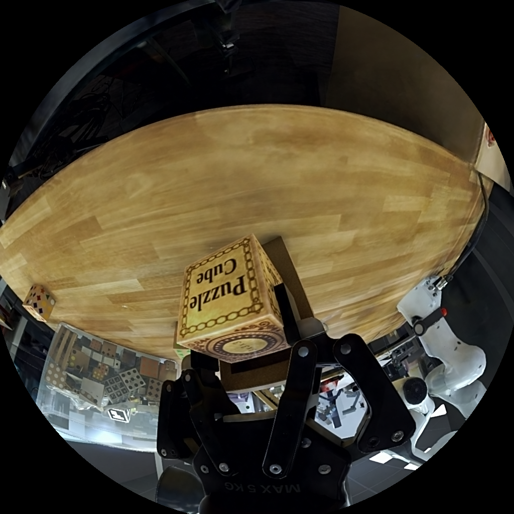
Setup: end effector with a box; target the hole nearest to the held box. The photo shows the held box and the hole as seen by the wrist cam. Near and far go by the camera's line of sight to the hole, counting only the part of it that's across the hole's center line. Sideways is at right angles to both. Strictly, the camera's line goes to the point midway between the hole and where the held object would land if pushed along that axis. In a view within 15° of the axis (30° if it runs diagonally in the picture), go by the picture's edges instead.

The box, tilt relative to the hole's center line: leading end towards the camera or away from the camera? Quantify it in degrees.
Away, 1°

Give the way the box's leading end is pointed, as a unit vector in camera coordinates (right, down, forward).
[0.43, 0.61, 0.67]

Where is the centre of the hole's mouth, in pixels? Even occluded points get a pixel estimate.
(257, 331)

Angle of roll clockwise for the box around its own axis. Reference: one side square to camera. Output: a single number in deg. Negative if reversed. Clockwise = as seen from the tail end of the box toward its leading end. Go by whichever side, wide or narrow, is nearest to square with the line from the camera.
36

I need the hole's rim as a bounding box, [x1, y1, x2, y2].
[225, 289, 301, 374]

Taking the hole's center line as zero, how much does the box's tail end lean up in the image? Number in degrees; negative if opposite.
0

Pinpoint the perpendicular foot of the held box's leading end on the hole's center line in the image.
(251, 327)

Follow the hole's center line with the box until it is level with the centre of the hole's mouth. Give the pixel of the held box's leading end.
(263, 324)

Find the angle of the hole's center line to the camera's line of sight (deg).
32°

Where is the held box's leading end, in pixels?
(257, 320)
